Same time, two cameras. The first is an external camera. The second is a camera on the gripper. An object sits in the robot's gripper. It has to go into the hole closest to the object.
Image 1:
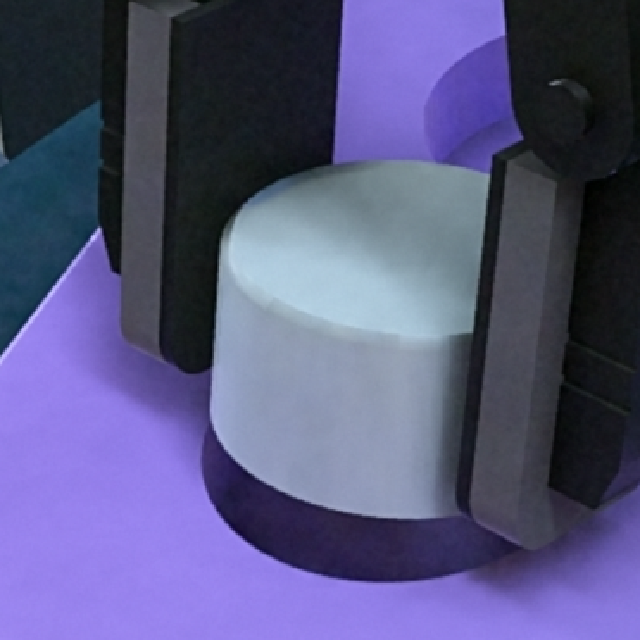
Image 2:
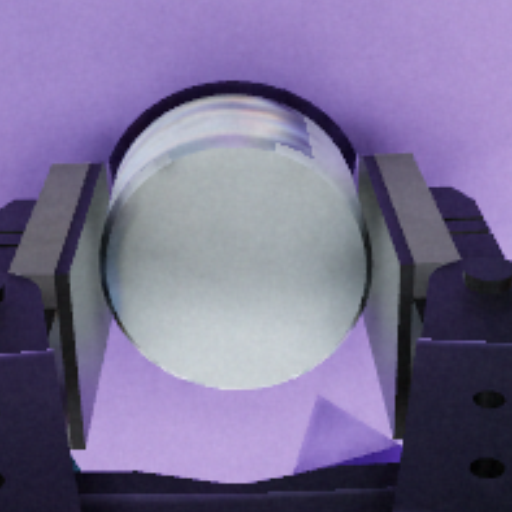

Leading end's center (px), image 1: [392, 415]
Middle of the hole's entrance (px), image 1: [394, 447]
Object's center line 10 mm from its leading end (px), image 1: [400, 322]
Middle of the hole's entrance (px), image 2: [234, 200]
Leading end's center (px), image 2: [234, 215]
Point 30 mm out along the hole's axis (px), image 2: [241, 338]
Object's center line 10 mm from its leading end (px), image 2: [236, 246]
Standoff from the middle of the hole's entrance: 3.8 mm
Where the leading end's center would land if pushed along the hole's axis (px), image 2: [233, 200]
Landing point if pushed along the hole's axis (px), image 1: [393, 447]
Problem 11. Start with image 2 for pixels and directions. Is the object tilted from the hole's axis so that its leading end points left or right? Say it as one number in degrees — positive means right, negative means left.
0
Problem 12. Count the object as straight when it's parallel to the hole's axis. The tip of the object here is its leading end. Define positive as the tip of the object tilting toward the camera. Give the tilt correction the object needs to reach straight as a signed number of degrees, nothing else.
11
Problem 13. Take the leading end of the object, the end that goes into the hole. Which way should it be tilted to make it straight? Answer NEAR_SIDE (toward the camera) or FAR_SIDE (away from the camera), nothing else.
NEAR_SIDE
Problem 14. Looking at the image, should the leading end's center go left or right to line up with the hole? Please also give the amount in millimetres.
0.1 mm right
